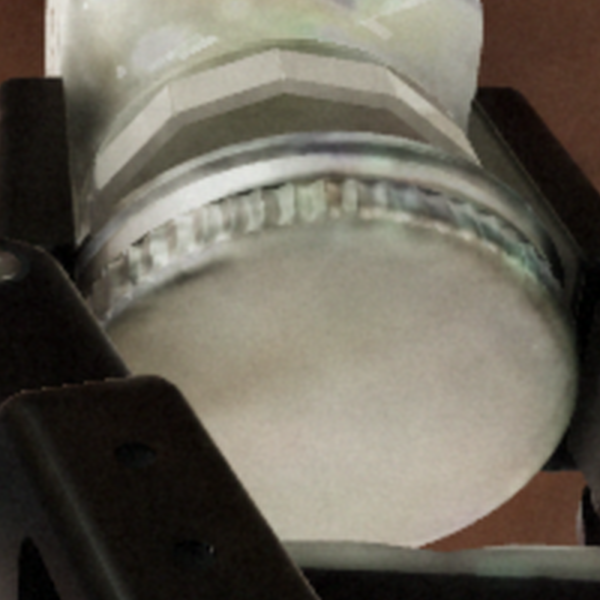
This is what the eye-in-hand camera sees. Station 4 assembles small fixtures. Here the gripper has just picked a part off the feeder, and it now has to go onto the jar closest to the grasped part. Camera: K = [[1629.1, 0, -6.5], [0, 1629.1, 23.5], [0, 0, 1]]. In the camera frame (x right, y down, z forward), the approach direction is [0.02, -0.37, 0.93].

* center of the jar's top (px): (291, 272)
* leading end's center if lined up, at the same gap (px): (301, 306)
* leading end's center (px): (304, 324)
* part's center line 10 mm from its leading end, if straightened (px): (322, 390)

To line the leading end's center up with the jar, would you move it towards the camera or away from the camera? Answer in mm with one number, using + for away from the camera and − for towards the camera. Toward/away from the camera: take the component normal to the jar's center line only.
-1.8

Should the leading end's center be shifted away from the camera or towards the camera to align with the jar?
towards
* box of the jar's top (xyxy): [80, 81, 502, 447]
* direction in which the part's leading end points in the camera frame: [0.02, -0.57, 0.82]
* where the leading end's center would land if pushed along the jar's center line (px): (294, 290)
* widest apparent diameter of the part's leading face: 512 px
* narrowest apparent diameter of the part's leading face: 361 px

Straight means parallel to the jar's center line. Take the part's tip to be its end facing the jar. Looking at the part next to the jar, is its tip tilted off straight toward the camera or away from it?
Its tip is tilted off toward the camera.

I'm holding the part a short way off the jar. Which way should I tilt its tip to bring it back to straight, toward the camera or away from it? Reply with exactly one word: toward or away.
away
